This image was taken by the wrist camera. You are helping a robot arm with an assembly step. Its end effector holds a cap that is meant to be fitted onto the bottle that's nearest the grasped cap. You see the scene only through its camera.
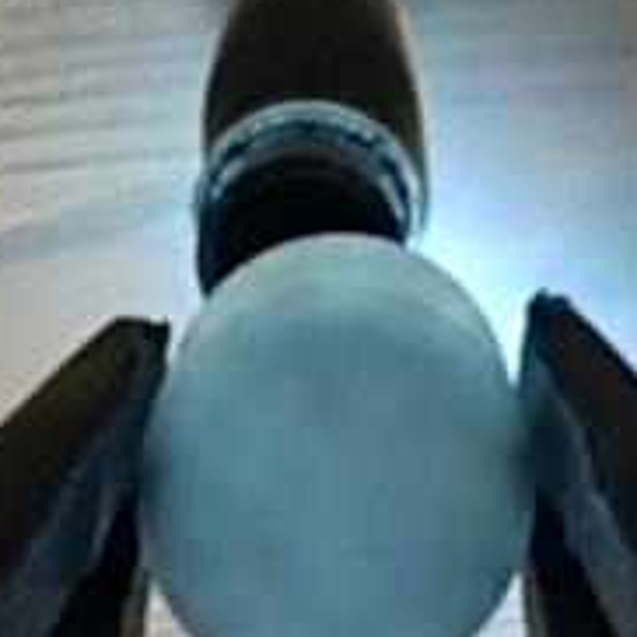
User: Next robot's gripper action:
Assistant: Swing the cap's tail end 11° to the far side, pivoting on its leading end. Shift the cap 5 mm left. Then guide it straight on.
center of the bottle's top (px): (300, 261)
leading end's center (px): (339, 410)
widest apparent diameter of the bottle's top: 216 px
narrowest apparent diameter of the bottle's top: 205 px
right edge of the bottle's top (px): (407, 271)
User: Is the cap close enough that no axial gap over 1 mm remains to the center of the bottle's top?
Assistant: no
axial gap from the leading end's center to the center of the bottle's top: 30 mm
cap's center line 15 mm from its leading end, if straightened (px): (334, 529)
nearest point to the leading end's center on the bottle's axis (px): (277, 407)
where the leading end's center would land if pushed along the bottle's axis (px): (347, 264)
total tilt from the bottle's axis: 11°
